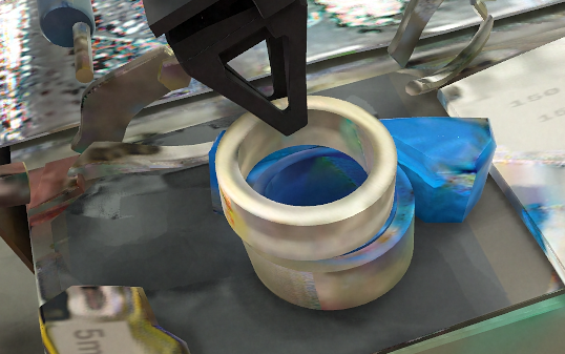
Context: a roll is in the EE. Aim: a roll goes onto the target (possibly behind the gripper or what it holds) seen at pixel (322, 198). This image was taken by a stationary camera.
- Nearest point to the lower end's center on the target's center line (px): x=321, y=173
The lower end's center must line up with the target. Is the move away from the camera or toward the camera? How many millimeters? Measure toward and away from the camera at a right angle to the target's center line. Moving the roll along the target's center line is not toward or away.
Away, 11.1 mm
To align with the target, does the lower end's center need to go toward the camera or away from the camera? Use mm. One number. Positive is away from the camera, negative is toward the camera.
11.1
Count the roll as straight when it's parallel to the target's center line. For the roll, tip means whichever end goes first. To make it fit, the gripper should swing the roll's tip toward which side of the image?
Right
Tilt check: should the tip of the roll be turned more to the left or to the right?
right
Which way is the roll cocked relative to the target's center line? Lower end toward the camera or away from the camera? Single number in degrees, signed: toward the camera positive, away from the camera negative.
6
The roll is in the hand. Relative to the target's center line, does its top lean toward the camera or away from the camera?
Away
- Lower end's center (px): x=306, y=189
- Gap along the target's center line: 23.5 mm
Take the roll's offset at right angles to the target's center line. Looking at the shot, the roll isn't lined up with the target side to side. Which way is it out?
Left
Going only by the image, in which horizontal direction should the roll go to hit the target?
Rightward
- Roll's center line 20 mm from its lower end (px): x=305, y=163
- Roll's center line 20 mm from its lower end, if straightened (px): x=304, y=166
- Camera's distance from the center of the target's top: 37.2 cm
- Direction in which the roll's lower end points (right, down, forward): [0.04, 0.62, 0.78]
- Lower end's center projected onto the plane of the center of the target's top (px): x=309, y=214
